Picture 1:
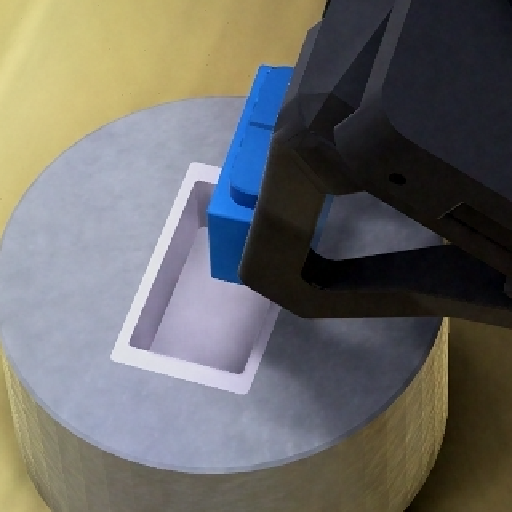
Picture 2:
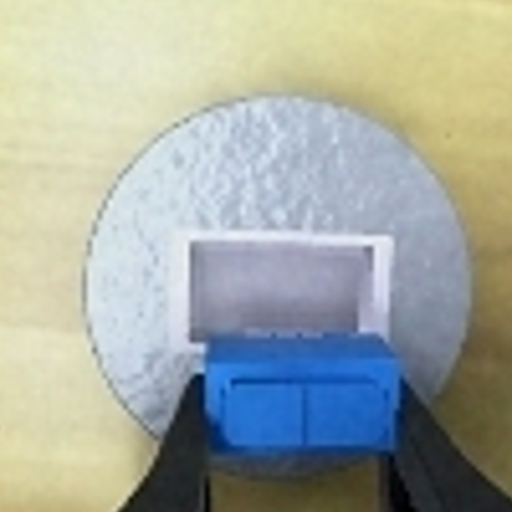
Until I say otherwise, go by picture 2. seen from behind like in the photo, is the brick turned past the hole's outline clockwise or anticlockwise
anticlockwise
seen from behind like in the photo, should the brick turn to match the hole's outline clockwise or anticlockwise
clockwise
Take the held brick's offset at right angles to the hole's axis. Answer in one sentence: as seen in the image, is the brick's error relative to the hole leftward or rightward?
Its error is rightward.
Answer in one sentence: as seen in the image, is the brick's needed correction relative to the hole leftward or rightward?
Its needed correction is leftward.
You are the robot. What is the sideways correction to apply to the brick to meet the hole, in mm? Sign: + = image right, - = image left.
-1.0 mm
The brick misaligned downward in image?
Yes
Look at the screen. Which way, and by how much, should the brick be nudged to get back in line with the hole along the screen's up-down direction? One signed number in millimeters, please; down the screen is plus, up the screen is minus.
-11.8 mm
